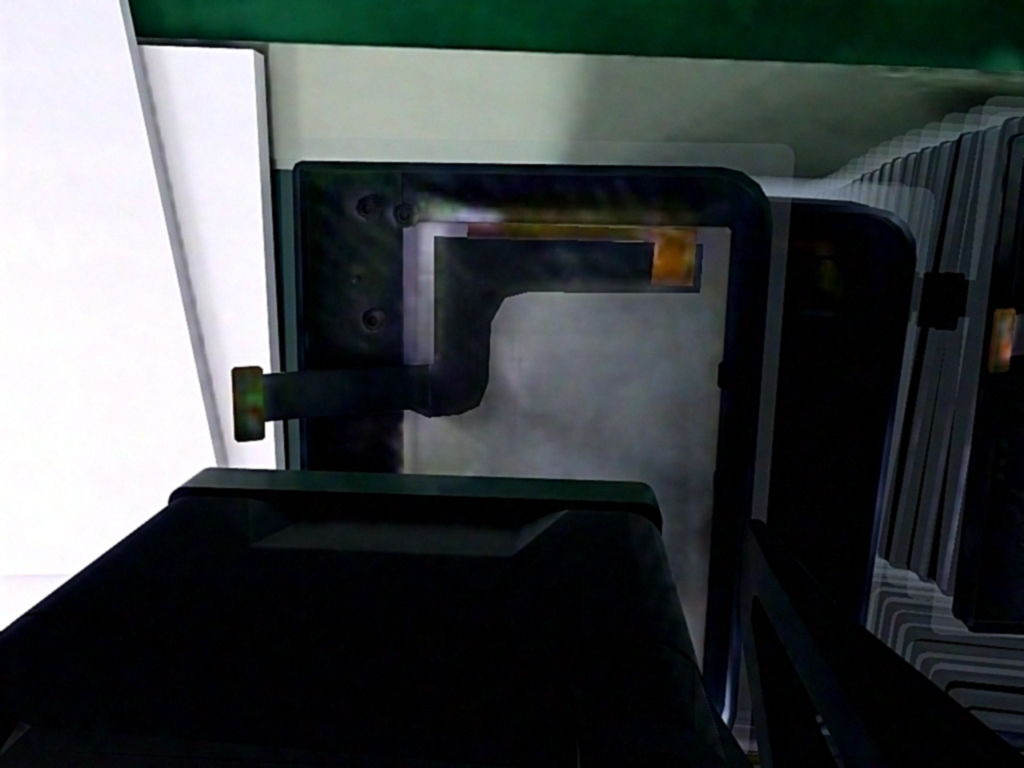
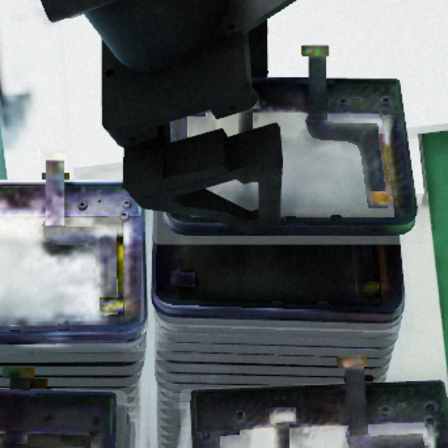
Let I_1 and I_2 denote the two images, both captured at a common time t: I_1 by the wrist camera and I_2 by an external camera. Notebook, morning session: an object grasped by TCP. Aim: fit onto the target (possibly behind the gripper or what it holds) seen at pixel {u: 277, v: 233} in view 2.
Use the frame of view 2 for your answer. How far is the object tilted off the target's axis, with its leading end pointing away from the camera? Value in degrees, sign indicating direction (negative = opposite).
1
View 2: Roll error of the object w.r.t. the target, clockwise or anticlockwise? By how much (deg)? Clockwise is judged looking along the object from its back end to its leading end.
2° anticlockwise
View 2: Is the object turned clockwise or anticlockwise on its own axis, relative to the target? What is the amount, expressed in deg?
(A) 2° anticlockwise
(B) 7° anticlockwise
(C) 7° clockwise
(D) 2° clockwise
A
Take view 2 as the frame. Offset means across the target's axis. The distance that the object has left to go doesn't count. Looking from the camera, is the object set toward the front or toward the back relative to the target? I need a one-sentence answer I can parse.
It is set toward the back.
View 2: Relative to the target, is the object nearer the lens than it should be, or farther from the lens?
Farther
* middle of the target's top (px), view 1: [677, 471]
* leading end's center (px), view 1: [525, 463]
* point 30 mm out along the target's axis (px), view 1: [695, 514]
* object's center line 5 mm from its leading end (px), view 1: [524, 470]
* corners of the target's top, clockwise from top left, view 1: [490, 184], [925, 207], [852, 737], [463, 699]
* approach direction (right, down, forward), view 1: [0.09, -0.17, 0.98]
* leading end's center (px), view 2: [285, 159]
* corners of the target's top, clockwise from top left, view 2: [154, 154], [394, 164], [407, 316], [150, 308]
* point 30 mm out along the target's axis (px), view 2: [284, 195]
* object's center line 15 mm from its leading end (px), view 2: [288, 140]
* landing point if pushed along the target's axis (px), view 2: [282, 178]
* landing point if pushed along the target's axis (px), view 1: [530, 446]
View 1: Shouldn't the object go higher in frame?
No
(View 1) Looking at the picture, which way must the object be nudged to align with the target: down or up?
Down
